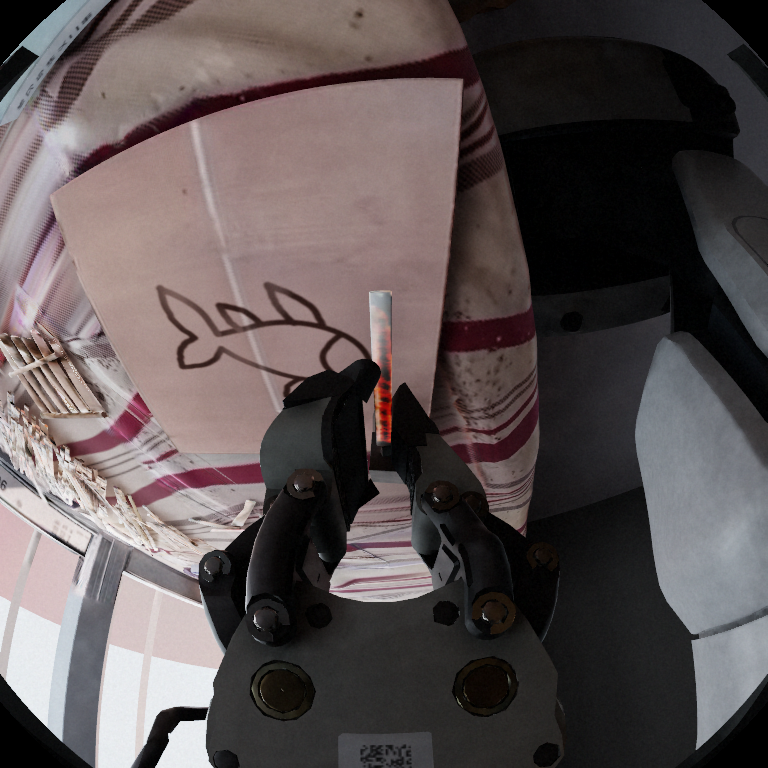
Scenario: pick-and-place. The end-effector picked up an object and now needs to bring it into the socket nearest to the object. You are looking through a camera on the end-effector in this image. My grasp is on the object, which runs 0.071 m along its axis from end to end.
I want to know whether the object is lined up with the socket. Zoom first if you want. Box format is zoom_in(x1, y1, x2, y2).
zoom_in(340, 390, 440, 490)
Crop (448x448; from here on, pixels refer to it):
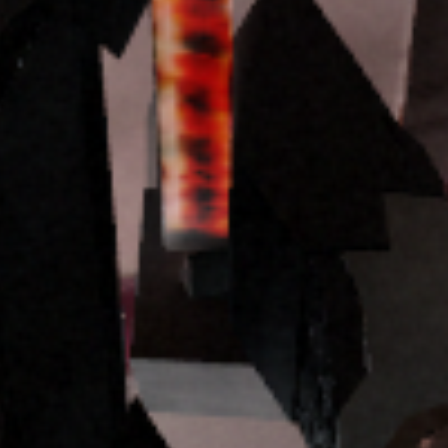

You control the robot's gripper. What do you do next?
Swing the object's back end 20 deg to the near side, pivoting on its leading end. Move the object 3 mm right and 2 mm to the near side. Then push it straight in.
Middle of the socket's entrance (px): (236, 273)
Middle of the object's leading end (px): (198, 246)
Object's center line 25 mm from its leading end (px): (192, 64)
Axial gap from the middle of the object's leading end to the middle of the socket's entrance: 2 mm
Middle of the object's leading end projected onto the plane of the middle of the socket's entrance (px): (198, 251)
